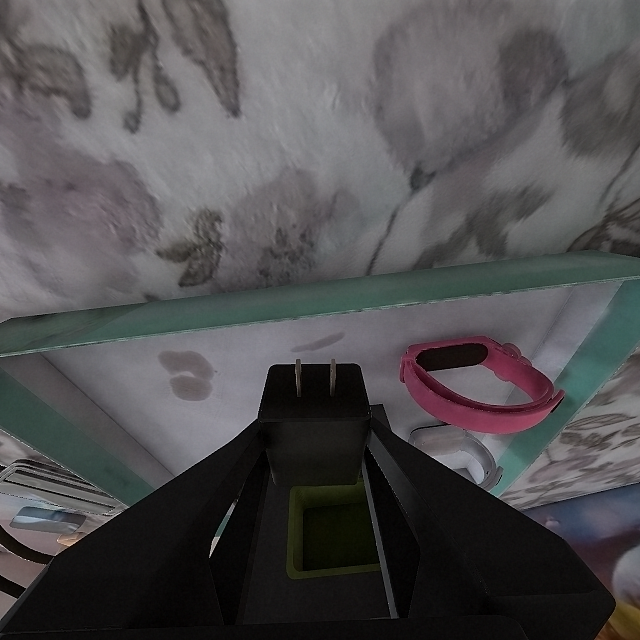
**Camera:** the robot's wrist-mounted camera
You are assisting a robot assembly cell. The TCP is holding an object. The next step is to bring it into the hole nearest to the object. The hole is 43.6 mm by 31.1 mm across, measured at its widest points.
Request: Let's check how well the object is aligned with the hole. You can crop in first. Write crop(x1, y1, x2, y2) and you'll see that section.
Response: crop(160, 200, 510, 550)
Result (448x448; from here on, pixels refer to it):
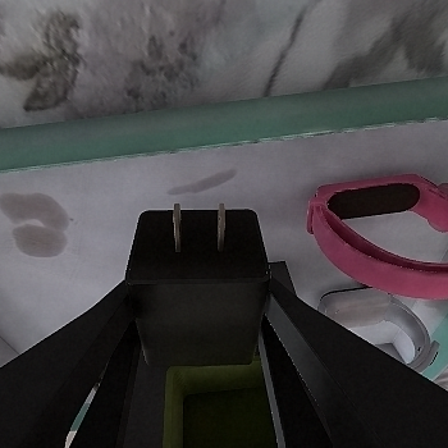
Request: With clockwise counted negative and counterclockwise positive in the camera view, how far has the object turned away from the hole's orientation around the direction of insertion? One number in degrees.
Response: -2°
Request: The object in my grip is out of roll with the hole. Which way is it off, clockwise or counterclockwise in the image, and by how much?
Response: Clockwise, by 2°.
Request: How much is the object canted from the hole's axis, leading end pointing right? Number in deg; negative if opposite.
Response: -6
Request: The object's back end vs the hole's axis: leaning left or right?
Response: Right
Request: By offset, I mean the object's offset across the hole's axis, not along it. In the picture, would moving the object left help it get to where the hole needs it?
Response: No
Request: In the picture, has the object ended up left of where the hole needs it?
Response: Yes
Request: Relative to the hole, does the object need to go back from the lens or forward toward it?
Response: Forward toward the lens, 22.4 mm.
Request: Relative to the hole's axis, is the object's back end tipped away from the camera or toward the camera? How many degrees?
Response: 0°
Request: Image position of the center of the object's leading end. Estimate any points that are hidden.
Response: [199, 326]
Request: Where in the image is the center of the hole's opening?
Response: [226, 411]
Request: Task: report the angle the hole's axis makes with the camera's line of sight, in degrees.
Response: 14°
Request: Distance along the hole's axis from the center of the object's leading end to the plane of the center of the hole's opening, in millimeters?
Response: Unclear from nearly end-on: about 18 to 34 mm. A look from the side would help.
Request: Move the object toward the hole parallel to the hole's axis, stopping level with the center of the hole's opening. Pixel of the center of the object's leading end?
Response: [205, 351]
